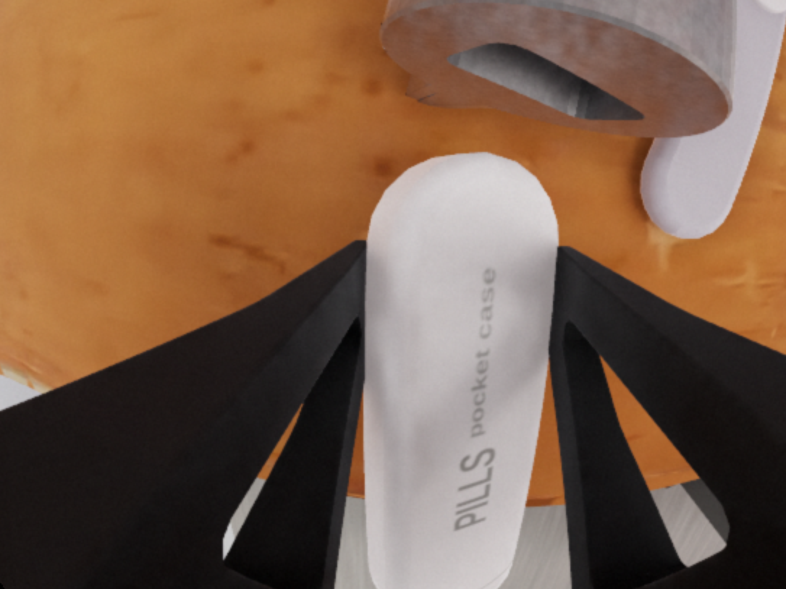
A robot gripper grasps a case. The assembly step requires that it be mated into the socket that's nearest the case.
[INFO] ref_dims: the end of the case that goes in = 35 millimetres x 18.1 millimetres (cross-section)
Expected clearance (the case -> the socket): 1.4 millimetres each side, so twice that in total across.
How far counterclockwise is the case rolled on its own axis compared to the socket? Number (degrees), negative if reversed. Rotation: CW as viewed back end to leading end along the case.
0

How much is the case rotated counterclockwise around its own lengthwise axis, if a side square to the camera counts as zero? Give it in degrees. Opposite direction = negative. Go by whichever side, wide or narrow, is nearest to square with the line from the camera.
-33

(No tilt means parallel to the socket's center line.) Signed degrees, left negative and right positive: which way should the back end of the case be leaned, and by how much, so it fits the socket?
-11°

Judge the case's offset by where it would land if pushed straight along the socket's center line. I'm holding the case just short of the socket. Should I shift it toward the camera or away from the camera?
I should shift it toward the camera.

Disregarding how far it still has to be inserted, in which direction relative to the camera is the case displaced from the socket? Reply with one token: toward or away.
away

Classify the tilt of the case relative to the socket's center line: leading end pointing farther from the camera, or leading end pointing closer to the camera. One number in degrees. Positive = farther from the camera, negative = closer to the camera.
1

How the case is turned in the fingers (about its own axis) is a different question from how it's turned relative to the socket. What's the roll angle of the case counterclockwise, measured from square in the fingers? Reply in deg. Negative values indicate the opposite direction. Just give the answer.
-29
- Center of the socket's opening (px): [552, 88]
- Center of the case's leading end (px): [471, 154]
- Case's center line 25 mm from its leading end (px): [464, 288]
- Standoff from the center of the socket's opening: 15.1 mm
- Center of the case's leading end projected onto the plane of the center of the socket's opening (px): [489, 77]
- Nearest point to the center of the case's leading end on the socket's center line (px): [534, 168]
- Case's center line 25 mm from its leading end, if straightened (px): [438, 283]
